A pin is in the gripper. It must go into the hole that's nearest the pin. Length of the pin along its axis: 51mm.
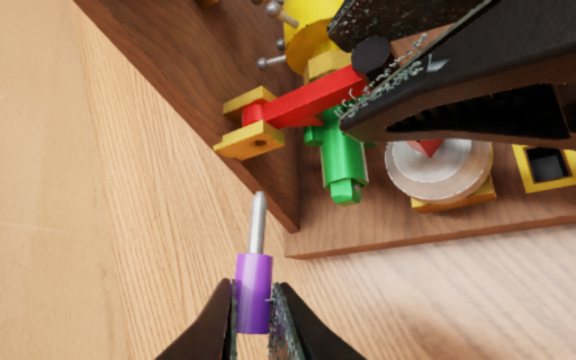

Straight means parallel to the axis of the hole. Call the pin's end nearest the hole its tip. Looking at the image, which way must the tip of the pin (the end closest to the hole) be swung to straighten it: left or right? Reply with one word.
left

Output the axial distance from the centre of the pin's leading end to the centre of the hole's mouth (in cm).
2.37 cm

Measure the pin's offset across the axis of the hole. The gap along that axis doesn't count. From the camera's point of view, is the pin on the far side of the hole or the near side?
The near side

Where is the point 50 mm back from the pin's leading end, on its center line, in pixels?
(248, 329)

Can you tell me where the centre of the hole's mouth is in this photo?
(259, 144)

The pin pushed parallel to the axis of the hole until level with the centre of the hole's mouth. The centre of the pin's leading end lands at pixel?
(259, 138)

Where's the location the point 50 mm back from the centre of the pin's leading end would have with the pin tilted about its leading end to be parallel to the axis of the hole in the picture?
(263, 329)

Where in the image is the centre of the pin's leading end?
(260, 192)

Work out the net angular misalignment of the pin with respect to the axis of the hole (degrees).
6 degrees
